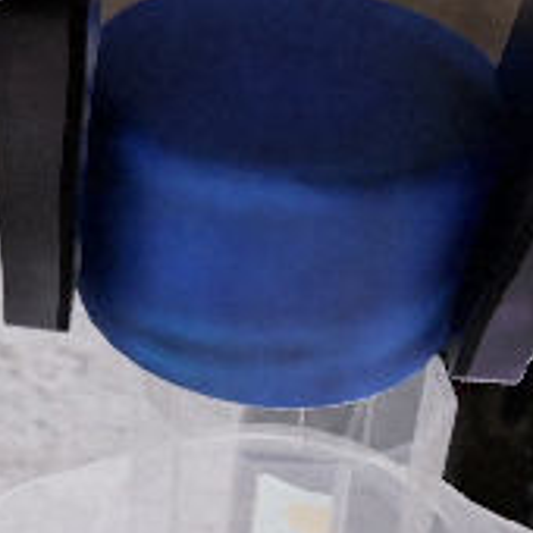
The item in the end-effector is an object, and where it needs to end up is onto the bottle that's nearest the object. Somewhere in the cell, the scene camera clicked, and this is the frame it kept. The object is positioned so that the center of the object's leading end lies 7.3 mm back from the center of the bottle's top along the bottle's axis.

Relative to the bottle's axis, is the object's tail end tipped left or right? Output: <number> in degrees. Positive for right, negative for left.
5
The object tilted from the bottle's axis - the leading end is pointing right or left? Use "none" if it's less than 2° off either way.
Left
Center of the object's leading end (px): (260, 288)
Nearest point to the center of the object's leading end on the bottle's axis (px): (295, 319)
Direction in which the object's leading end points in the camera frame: [-0.05, 0.69, 0.72]
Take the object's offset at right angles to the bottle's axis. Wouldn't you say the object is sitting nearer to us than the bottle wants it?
No
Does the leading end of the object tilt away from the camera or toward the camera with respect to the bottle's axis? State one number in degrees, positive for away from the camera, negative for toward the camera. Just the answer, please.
9
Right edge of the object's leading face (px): (448, 314)
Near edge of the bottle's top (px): (282, 473)
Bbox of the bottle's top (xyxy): [128, 300, 455, 472]
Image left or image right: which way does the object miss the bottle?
Image left
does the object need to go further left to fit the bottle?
no
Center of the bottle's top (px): (289, 376)
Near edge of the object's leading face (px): (243, 412)
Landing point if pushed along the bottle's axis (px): (255, 344)
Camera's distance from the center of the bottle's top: 12.6 cm
